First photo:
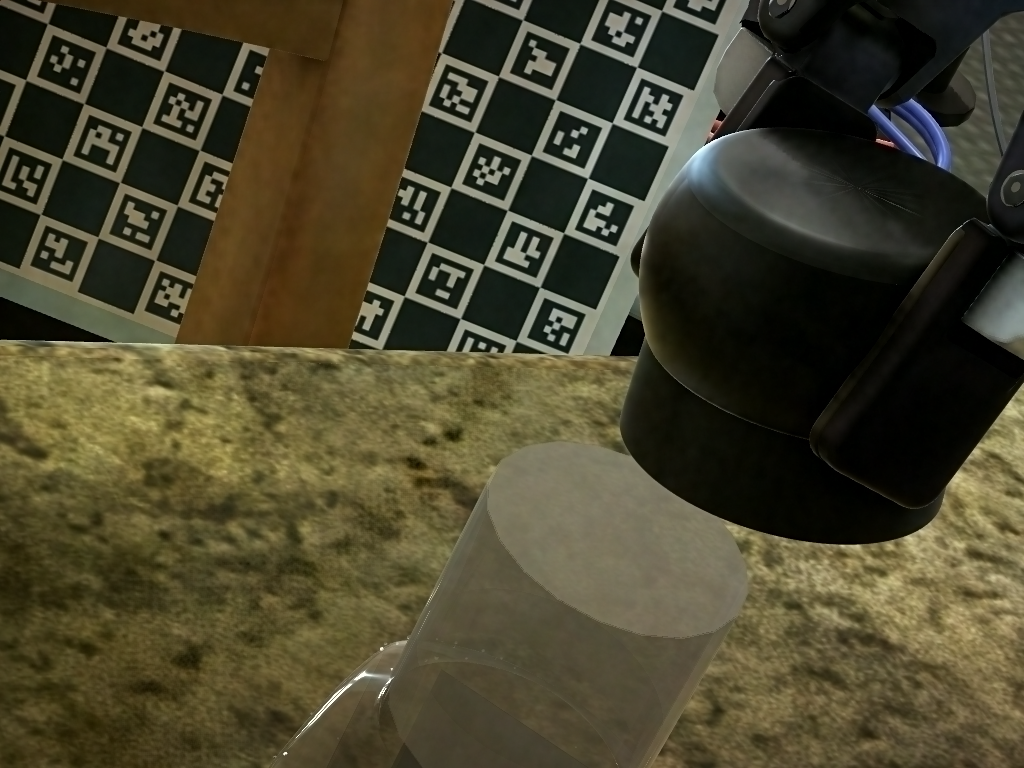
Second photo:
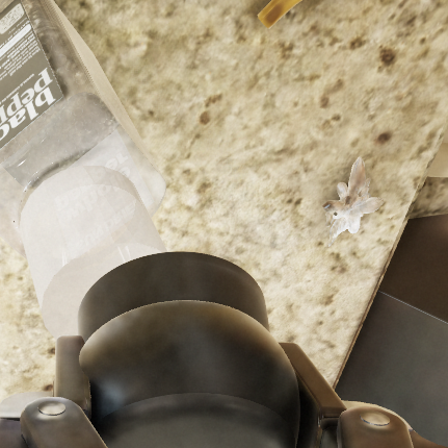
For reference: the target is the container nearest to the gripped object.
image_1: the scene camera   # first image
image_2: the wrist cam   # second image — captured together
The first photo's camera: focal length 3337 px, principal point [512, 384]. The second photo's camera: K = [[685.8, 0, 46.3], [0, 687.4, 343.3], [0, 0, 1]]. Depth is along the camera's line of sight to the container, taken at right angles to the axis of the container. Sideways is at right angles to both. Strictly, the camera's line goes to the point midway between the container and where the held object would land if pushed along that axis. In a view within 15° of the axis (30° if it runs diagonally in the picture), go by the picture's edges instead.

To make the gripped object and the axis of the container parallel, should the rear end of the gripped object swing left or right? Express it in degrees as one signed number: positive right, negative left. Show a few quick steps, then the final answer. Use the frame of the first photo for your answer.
Leading end at [780, 458]
30 mm back along its center line: [832, 273]
If it were straight, that would be at [870, 299]
The difference has a component of 45.4 px left
At about 7.21 px/mm, that's 45.4 / 7.21 = 6.3 mm
Its rear end leans asin(6.3 / 30) = 12° that way, so its leading end points right
Answer: 12

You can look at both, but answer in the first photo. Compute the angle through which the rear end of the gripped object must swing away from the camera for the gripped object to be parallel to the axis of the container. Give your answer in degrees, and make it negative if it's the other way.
-5
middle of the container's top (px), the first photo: [618, 536]
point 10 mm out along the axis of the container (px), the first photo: [645, 487]
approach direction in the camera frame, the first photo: [-0.37, 0.75, 0.55]
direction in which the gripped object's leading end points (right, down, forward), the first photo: [-0.21, 0.87, 0.45]
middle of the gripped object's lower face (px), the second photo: [169, 319]
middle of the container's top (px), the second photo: [111, 300]
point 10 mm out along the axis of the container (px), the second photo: [120, 323]
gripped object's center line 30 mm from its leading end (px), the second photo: [180, 416]
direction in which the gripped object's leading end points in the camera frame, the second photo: [0.03, -0.76, 0.65]
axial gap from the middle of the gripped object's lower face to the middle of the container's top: 23.7 mm
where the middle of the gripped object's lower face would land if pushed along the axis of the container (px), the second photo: [143, 263]
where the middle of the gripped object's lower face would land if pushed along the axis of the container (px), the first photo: [713, 576]
